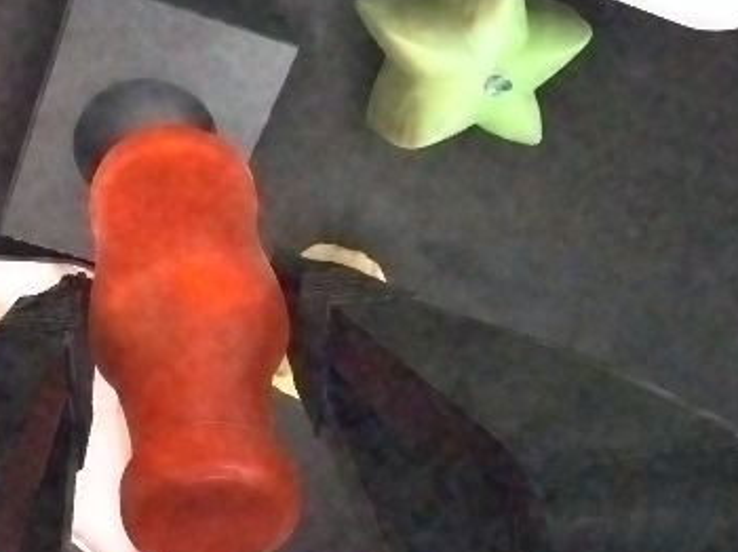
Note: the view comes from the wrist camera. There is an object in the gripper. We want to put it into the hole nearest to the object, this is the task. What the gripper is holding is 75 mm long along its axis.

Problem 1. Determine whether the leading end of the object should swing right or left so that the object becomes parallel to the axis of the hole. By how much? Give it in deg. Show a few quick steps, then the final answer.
Leading end at (171, 191)
50 mm back along its center line: (196, 377)
If it were straight, that would be at (191, 358)
The difference has a component of 3.5 px right
At about 7.3 px/mm, that's 3.5 / 7.3 = 0.5 mm
Its rear end leans asin(0.5 / 50) = 1° that way, so its leading end points left
Answer: Right, 1°

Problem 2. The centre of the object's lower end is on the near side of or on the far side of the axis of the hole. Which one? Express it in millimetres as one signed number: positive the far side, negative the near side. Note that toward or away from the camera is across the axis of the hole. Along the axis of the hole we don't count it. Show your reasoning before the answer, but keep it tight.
Leading end at (171, 191), hole at (145, 145)
Gap along the axis ≈ 29.8 mm
Pushed straight in, it lands at (164, 128)
Its miss has a component of 15.4 px to the near side
Scale that way ≈ 4.25 px/mm
Offset = 15.4 / 4.25 = 3.6 mm
Answer: -3.6

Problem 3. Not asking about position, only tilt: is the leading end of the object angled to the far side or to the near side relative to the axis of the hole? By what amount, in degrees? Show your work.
If it were straight, the object would be seen about 27° from end-on
It's seen about 31° from end-on
Its rear end leans 31 - 27 = 4° to the far side, so its leading end points to the near side
Answer: Near side, 4°
